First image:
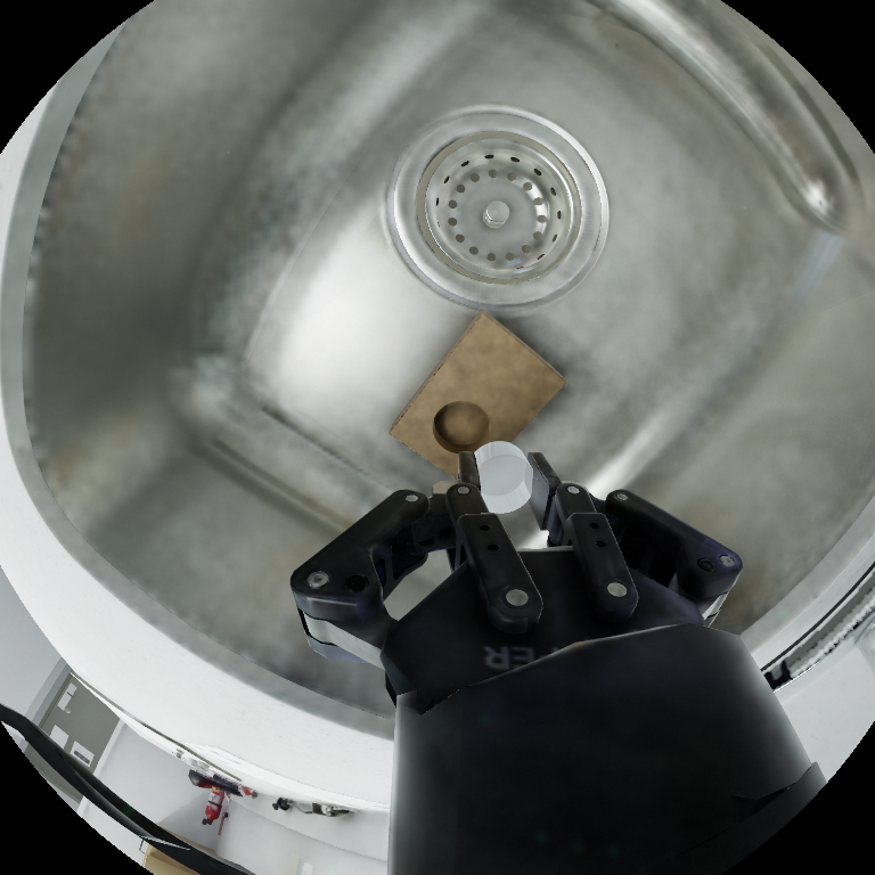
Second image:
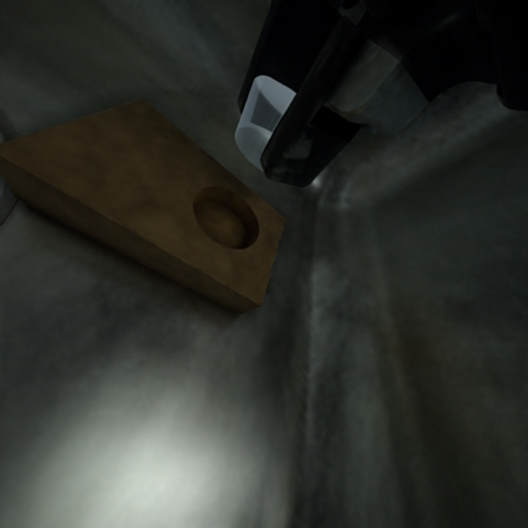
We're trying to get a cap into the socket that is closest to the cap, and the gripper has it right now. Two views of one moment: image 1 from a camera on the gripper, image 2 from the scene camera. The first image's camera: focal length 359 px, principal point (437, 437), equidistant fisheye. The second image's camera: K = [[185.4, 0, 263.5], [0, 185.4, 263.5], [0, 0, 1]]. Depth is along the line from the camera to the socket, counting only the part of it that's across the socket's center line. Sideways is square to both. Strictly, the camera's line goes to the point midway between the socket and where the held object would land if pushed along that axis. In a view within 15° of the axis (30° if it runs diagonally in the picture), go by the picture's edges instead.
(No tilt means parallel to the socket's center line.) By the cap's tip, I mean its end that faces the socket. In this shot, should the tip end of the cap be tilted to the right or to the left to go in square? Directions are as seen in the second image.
It should be tilted to the left.
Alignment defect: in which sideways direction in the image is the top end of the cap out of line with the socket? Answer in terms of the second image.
Left
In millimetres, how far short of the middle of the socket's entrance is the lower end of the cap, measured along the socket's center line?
21.9 mm
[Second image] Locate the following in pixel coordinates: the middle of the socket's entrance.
(229, 216)
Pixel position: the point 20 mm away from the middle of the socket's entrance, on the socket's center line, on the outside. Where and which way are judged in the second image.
(255, 184)
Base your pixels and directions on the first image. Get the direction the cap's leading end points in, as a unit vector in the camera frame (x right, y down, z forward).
[0.00, -0.32, 0.95]
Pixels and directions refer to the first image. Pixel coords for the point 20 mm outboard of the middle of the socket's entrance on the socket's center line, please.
(461, 445)
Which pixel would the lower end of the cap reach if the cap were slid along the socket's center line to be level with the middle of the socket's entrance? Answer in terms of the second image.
(242, 188)
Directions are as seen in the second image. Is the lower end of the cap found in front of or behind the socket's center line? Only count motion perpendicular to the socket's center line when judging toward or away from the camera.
Behind
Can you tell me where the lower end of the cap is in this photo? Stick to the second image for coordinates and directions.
(268, 152)
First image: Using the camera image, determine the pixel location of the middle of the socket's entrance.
(461, 428)
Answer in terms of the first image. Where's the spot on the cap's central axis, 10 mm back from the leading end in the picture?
(501, 478)
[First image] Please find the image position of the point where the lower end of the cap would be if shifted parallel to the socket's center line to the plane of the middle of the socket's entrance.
(494, 448)
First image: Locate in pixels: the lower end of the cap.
(497, 469)
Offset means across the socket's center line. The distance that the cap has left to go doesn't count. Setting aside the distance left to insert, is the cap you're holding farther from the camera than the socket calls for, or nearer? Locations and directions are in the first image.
Farther
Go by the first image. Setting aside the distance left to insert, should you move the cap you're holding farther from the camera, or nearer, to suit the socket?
Nearer
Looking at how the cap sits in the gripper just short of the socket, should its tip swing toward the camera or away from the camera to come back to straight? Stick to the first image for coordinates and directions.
Its tip should swing 6.8° toward the camera.
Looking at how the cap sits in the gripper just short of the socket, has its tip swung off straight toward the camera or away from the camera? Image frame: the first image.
Its tip has swung 6.8° away from the camera.
